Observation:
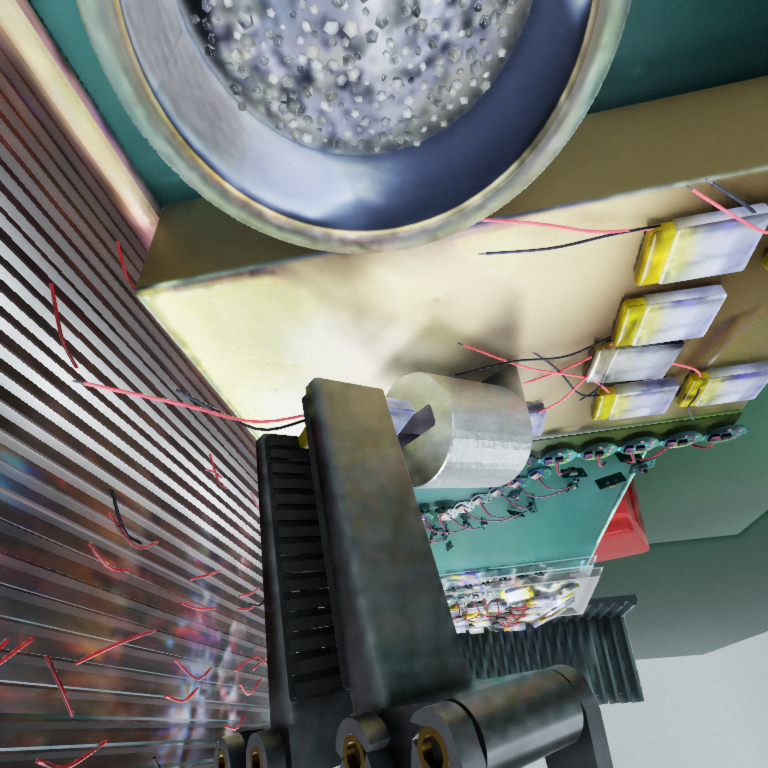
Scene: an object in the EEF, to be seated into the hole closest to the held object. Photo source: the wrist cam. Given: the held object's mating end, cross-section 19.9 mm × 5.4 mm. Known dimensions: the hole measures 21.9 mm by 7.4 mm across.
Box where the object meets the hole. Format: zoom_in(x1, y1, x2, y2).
zoom_in(100, 280, 500, 680)
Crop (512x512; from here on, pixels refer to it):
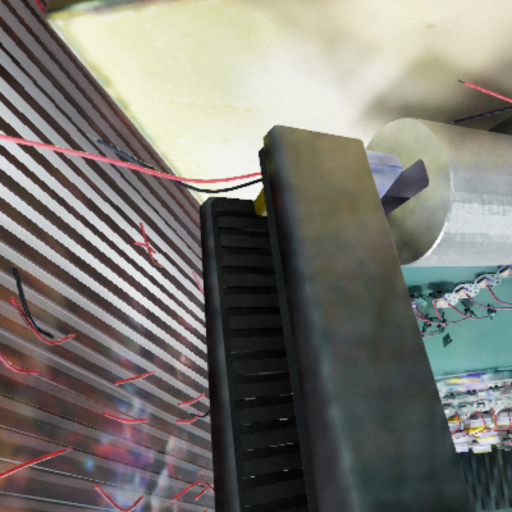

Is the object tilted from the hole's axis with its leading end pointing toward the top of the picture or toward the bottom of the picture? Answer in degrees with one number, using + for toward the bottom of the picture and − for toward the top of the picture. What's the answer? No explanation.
0

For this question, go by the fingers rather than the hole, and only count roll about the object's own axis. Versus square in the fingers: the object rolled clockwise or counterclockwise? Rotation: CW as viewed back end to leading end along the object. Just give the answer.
Counterclockwise

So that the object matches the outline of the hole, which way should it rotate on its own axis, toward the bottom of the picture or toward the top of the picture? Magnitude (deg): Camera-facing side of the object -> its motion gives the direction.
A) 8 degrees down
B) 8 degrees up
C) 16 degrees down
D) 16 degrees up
C

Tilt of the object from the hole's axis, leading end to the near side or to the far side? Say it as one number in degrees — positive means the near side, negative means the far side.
0

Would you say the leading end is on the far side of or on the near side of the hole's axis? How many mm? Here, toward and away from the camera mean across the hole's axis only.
Near side, 2.7 mm

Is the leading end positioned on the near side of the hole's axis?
Yes

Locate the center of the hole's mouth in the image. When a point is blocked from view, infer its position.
(398, 190)

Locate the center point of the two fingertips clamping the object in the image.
(280, 186)

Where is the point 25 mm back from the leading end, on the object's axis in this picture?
(288, 181)

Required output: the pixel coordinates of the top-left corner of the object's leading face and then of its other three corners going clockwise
(396, 152), (406, 169), (362, 225), (354, 208)

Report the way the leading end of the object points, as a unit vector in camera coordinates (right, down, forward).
[0.79, 0.12, 0.61]

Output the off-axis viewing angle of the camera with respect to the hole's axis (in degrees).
49 degrees

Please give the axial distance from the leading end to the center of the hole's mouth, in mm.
8.2 mm

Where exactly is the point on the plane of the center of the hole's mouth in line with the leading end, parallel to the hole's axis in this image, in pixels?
(405, 191)

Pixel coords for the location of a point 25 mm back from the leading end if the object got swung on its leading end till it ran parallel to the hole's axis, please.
(288, 182)
